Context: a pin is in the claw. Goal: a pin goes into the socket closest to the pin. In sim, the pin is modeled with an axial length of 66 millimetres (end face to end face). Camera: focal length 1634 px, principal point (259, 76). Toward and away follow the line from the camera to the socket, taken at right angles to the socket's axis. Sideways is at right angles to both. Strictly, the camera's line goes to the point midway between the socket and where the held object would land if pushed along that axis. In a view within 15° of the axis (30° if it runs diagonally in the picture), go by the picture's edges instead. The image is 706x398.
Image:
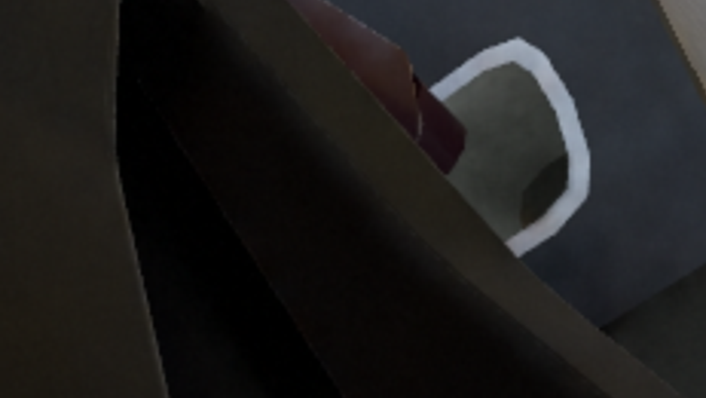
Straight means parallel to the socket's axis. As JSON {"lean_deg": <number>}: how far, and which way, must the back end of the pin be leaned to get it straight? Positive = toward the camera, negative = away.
{"lean_deg": 15.0}

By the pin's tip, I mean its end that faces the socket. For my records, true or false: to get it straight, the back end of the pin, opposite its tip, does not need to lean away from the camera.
True

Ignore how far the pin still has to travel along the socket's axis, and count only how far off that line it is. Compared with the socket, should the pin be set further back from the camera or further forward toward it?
Further back

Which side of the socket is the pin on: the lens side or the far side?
the lens side

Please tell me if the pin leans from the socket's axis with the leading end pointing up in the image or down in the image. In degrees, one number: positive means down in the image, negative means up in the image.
0.8

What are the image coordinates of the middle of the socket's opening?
(487, 158)

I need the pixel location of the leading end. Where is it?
(436, 155)

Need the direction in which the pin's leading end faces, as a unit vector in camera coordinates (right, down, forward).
[0.77, 0.46, 0.44]

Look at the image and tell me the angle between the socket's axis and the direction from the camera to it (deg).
40.6

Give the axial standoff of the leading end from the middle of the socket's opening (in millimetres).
7.3

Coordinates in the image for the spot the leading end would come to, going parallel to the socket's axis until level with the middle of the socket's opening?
(500, 192)
